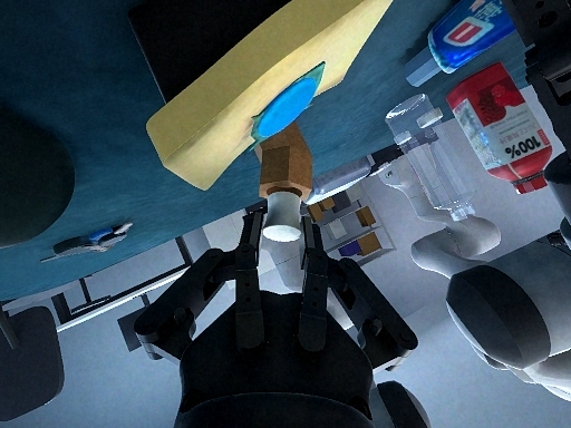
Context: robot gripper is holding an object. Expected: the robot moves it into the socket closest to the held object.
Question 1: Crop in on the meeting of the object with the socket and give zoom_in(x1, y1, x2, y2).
zoom_in(220, 150, 340, 270)
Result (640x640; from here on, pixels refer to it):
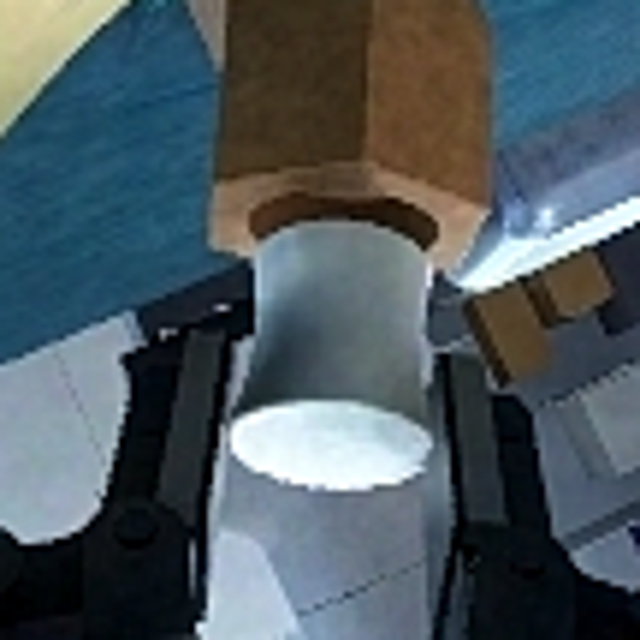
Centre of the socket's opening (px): (343, 230)
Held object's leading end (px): (342, 270)
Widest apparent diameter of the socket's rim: 192 px
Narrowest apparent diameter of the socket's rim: 77 px
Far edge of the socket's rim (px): (341, 265)
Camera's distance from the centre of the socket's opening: 21.8 cm
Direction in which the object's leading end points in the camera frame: [0.05, -0.88, 0.48]
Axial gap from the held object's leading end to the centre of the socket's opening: 9.1 mm
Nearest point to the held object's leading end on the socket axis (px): (340, 282)
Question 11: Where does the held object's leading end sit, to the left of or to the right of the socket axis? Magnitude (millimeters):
0.3 mm right
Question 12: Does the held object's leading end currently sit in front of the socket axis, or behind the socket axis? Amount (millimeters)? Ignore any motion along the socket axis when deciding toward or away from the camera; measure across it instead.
Unclear from this view: probably between 8.0 mm in front and 3.0 mm behind. I'd look again from closer, or from another side.
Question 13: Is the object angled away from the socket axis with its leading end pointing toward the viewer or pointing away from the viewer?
Away
